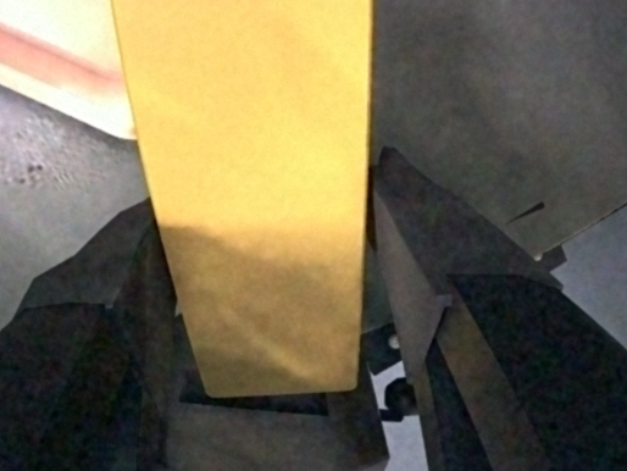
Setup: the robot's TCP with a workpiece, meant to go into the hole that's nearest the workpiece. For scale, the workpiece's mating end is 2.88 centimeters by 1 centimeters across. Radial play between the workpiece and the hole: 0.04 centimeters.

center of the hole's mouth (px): (254, 391)
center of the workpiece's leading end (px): (281, 375)
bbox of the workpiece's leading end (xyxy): [207, 352, 356, 399]
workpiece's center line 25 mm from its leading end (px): (269, 275)
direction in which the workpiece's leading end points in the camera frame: [0.02, 0.68, 0.73]
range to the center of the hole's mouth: 9.9 cm
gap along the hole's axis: 5.0 mm
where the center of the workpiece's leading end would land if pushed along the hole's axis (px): (278, 394)
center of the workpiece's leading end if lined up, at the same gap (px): (257, 372)
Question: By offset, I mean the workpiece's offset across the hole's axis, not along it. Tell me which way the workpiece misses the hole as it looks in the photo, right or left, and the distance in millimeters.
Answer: Right, 4.8 millimeters
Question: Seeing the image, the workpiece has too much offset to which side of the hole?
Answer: The right
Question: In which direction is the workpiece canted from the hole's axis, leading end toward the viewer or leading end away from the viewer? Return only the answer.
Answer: away
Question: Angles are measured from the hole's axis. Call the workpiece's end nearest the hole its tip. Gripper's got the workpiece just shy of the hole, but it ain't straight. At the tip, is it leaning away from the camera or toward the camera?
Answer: Away
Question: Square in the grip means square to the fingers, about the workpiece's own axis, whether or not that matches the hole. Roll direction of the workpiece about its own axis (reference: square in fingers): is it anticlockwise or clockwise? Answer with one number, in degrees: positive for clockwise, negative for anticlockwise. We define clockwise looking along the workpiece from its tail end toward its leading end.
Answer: 1
